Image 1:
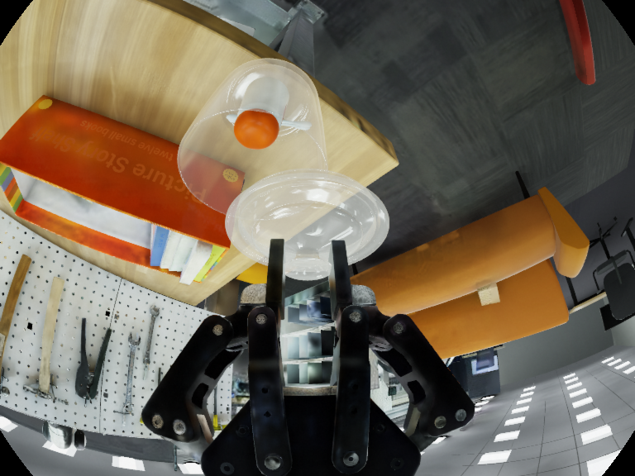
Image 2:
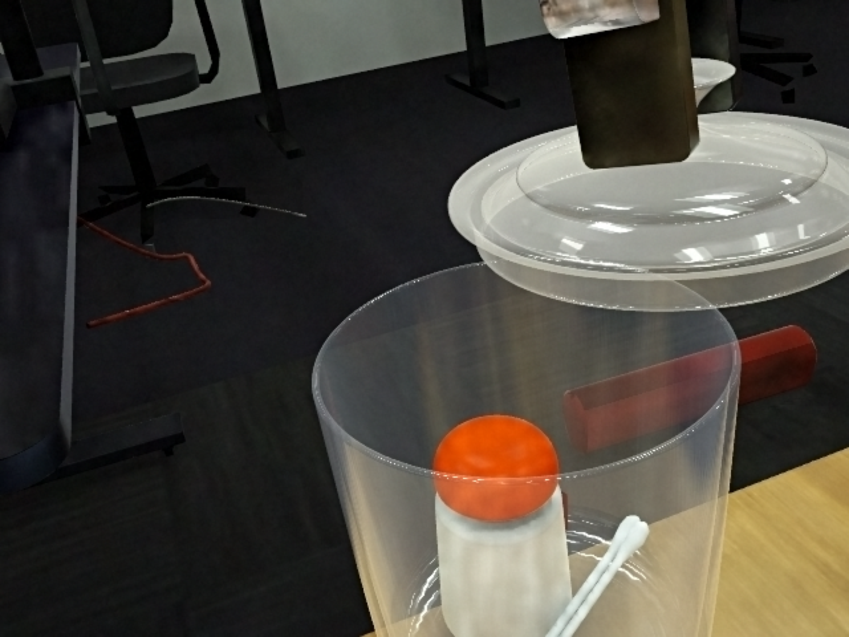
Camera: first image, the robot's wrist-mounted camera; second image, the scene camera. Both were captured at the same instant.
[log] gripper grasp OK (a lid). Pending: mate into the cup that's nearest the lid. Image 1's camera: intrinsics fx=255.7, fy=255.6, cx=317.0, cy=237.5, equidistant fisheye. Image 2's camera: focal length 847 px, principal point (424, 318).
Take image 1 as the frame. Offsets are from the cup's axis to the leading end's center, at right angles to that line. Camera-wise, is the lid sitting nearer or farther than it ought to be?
farther

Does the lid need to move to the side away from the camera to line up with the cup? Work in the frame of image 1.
No

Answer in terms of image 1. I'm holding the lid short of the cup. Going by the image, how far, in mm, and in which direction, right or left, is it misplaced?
36 mm, right

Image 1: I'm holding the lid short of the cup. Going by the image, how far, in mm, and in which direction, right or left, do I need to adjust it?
36 mm, left
